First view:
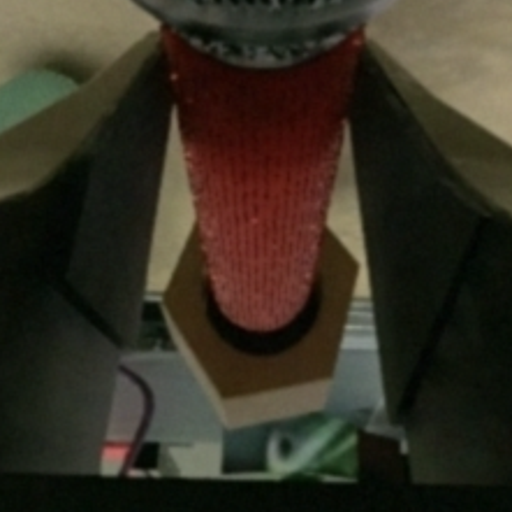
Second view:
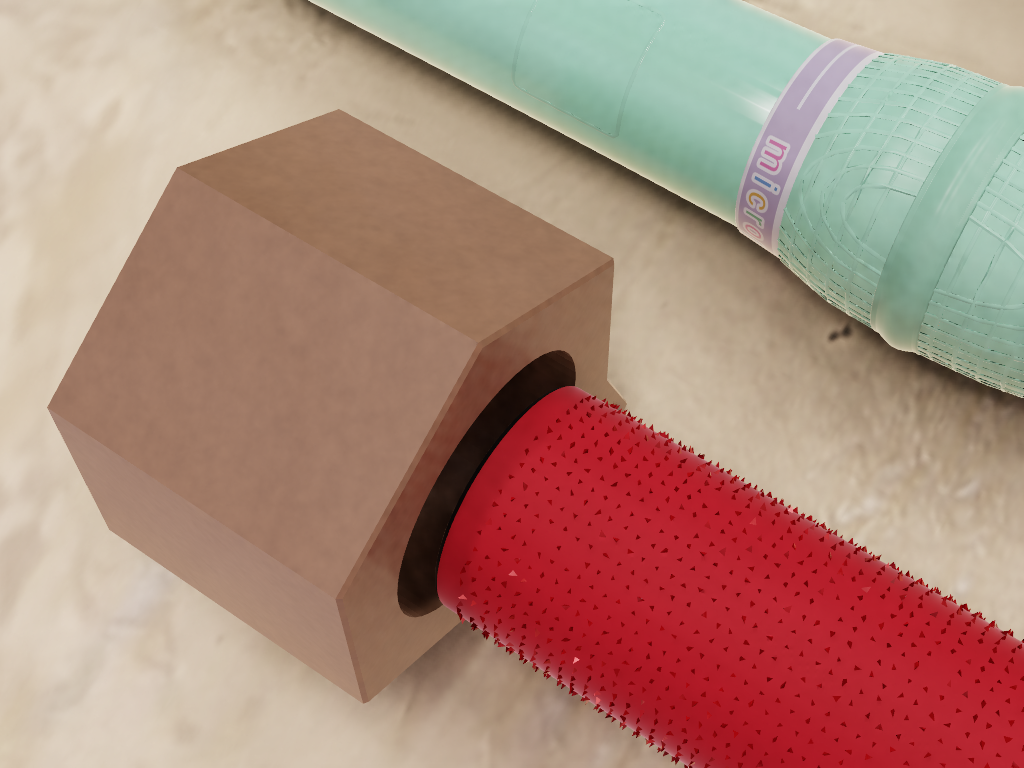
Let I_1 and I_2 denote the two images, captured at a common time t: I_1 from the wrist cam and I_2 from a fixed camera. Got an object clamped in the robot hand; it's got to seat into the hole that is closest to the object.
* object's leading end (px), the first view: [261, 271]
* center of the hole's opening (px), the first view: [262, 282]
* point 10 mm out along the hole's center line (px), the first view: [262, 273]
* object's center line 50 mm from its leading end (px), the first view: [261, 226]
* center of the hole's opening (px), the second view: [490, 485]
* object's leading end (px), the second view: [509, 495]
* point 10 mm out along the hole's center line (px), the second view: [546, 519]
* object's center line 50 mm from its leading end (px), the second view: [803, 675]
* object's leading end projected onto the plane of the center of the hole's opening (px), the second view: [496, 486]
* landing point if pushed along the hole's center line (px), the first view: [261, 273]
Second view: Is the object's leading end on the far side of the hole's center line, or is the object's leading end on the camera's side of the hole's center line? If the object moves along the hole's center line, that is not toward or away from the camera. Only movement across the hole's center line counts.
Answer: far side
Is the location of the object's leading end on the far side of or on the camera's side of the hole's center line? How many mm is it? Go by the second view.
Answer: far side, 3 mm
